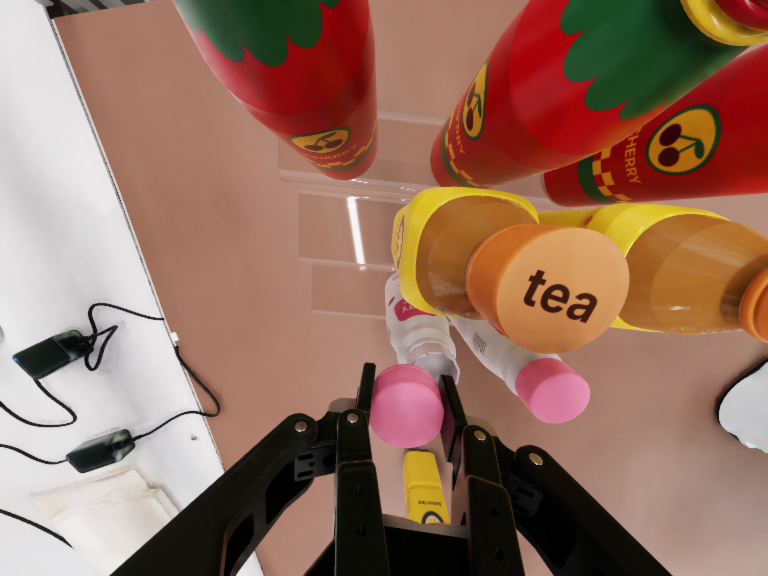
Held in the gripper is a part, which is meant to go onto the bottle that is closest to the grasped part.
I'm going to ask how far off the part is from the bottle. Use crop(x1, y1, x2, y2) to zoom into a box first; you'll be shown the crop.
crop(330, 300, 500, 470)
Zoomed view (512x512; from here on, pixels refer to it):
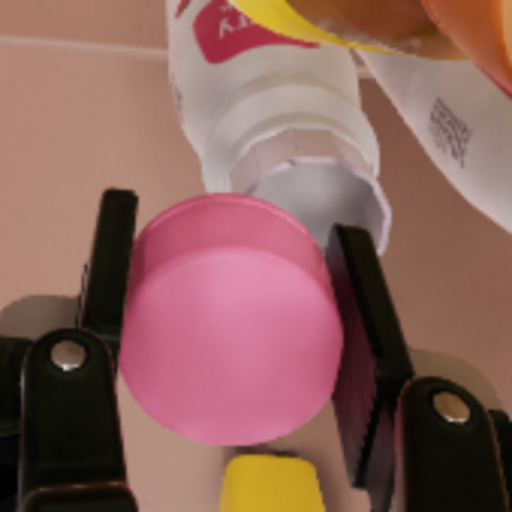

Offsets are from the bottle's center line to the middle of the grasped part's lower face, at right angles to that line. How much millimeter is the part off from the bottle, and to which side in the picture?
19.7 mm to the left

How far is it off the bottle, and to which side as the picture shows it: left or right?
19.7 mm to the left

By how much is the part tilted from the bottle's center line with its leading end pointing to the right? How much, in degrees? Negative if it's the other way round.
2

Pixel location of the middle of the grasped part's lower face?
(224, 282)

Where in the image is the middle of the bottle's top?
(311, 227)

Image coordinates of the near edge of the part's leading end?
(202, 191)

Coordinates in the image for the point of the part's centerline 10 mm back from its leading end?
(227, 317)

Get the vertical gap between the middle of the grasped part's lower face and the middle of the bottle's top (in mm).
12.7

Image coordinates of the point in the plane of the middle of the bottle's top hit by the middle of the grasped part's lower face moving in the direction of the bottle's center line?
(219, 241)

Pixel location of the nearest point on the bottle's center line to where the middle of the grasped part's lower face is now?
(325, 267)

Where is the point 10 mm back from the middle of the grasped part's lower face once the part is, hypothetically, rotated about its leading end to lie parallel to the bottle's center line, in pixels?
(229, 320)
